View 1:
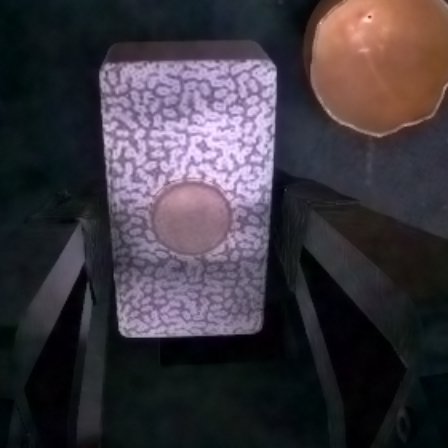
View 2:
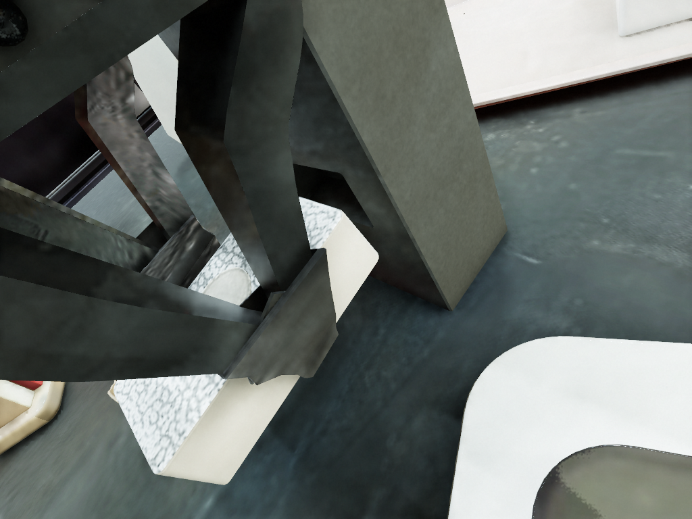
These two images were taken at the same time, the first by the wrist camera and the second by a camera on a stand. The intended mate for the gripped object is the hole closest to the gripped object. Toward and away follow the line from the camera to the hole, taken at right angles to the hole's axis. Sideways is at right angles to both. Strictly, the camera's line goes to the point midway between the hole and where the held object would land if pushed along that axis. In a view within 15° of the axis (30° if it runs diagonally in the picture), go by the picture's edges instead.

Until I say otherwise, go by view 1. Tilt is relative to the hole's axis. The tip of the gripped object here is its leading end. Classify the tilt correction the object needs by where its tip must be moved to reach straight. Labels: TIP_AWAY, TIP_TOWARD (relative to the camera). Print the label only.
TIP_AWAY
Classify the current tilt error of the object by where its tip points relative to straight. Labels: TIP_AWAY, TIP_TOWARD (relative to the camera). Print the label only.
TIP_TOWARD
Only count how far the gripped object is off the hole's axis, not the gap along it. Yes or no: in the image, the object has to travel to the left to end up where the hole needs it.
No
